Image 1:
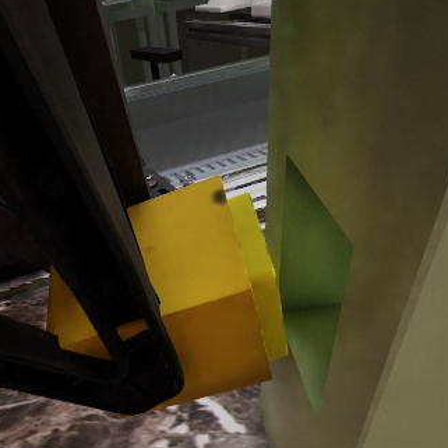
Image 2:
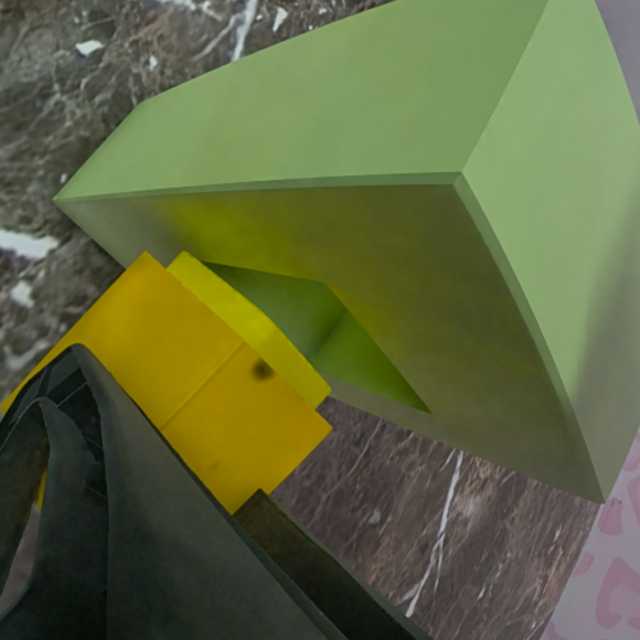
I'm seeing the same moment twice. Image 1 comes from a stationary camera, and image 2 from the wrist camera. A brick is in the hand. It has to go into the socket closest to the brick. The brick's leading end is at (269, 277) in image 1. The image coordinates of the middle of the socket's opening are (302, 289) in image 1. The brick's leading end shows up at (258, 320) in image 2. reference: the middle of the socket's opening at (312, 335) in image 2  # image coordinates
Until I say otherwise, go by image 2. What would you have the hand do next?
Tilt the brick's rear end 8° right and 9° towards the camera, pivoting on its leading end. Turn it 14° counterclockwise, as seen from its rear end. Move the brick 9.2 mm right and 3.7 mm away from the camera. Then slide it straight in.
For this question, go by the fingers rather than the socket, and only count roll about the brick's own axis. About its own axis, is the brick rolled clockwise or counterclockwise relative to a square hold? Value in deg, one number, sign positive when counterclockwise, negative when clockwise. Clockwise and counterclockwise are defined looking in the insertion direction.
-13
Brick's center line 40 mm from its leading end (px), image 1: (100, 329)
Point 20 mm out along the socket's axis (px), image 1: (200, 303)
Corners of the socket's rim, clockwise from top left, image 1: (286, 153), (354, 246), (317, 421), (277, 311)
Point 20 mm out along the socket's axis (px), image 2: (246, 428)
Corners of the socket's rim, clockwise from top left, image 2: (196, 259), (324, 282), (434, 415), (305, 367)
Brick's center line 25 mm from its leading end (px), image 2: (156, 425)
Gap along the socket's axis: 4.3 mm
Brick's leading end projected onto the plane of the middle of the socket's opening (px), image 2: (273, 300)
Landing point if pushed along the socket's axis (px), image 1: (289, 274)
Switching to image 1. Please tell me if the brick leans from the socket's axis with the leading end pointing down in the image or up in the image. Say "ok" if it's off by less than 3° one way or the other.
Up
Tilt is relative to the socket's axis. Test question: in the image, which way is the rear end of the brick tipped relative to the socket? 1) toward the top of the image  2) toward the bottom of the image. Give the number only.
2
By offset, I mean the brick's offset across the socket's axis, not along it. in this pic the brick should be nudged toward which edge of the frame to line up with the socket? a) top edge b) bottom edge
b
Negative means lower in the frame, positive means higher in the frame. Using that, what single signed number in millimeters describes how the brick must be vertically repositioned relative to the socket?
-3.3 mm
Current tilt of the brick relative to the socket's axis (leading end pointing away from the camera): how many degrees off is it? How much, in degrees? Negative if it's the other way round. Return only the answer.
-7
